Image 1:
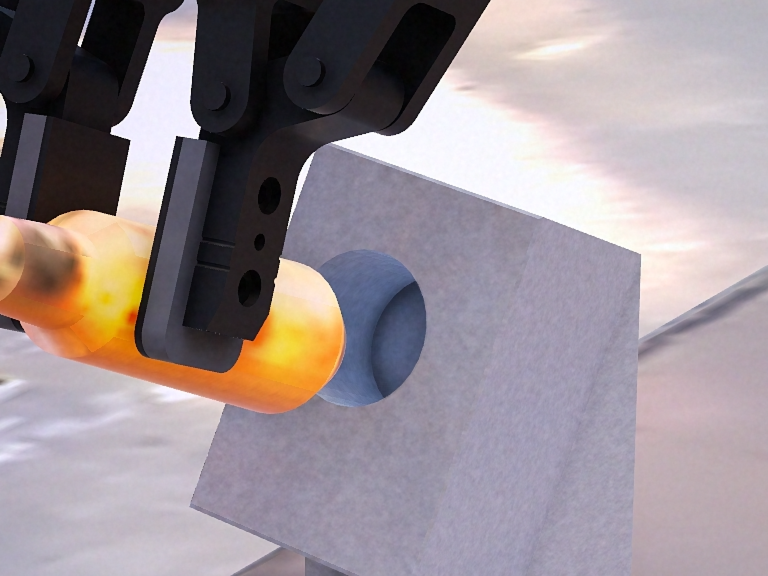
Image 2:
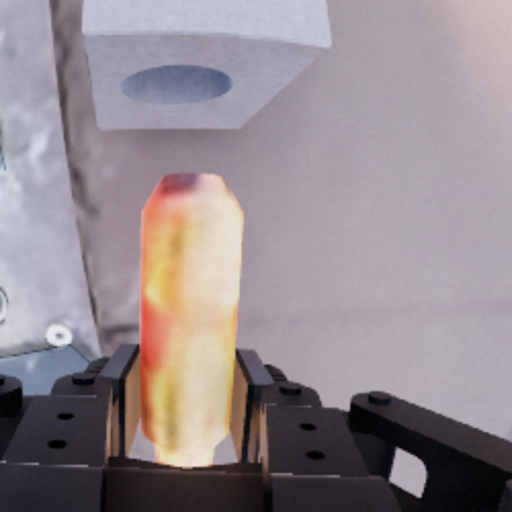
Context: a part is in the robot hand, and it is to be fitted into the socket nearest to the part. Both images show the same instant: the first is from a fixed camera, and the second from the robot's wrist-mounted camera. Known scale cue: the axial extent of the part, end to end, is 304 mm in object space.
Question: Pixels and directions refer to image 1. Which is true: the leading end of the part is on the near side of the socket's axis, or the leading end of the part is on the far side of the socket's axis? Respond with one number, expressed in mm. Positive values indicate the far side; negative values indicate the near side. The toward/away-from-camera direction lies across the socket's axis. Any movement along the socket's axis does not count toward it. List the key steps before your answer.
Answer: Image 1: leading end at [306, 344], socket at [357, 327]
Image 2: leading end at [193, 178], socket at [176, 86]
Let g be the gap along the axis, d the offset away from image 1's camera, and s the offset downward in image 1
s ≈ 5.5 mm
In image 1 it looks 8.5 mm out along the axis: 0.49 g + 0.87 d - 0.01 s = 8.5
In image 2 it looks 25.4 mm out along the axis: 0.94 g - 0.01 d + 0.35 s = 25.4
Solving: g = 24.9 mm, d = -4.2 mm
Answer: -4.2

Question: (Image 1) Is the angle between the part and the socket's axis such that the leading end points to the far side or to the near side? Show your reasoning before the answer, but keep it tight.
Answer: If it were straight, the part would be seen about 30° from end-on
It's seen about 34° from end-on
Its back end leans 34 - 30 = 4° to the far side, so its leading end points to the near side
Answer: Near side
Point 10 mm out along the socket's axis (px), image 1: [333, 321]
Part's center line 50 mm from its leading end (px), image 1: [150, 306]
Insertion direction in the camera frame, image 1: [0.46, 0.14, 0.88]
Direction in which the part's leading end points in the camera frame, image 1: [0.53, 0.15, 0.84]
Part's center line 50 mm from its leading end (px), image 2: [186, 356]
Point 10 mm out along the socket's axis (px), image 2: [177, 121]
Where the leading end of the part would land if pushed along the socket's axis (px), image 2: [190, 93]
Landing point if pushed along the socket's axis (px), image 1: [368, 359]

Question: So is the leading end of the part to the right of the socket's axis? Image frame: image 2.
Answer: Yes

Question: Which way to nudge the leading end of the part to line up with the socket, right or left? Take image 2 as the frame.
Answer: Left

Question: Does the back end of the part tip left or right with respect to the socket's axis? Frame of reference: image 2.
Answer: Left

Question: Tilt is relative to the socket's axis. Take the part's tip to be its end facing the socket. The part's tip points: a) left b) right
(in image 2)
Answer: b
